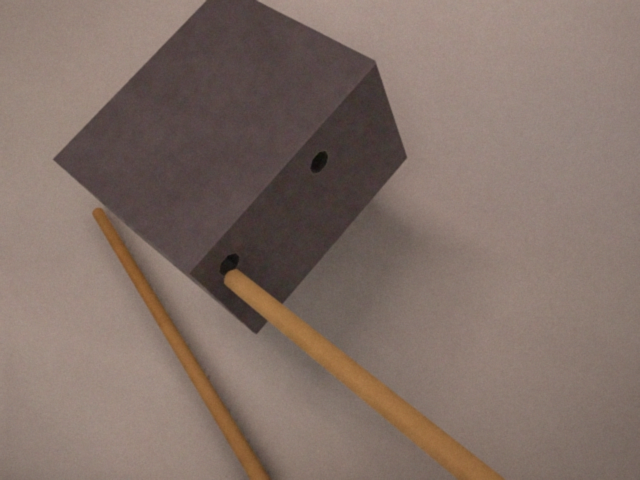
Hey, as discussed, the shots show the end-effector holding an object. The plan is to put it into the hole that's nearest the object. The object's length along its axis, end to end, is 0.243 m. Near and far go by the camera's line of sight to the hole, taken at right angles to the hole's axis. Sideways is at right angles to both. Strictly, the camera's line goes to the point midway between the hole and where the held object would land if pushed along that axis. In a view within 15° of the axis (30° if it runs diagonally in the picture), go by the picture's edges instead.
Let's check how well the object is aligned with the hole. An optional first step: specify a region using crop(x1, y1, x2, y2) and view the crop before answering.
crop(180, 230, 310, 360)
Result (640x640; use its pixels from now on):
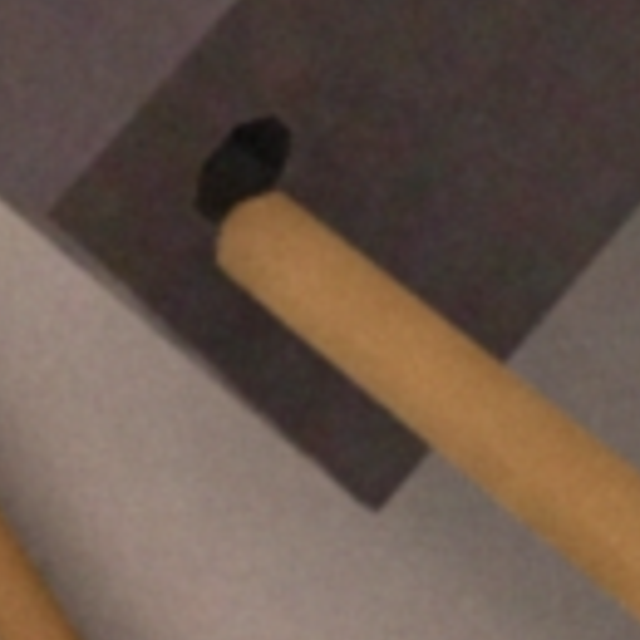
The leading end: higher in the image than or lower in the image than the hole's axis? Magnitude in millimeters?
2.0 mm lower
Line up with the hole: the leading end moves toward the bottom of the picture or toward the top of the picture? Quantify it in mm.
2.0 mm up
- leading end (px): [241, 222]
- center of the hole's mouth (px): [243, 169]
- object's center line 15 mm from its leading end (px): [458, 398]
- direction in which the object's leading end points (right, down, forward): [-0.72, -0.51, 0.47]
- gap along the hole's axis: 1.4 mm
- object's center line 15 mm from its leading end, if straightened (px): [456, 396]
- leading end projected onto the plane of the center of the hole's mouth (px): [221, 206]
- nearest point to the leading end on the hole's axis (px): [263, 185]
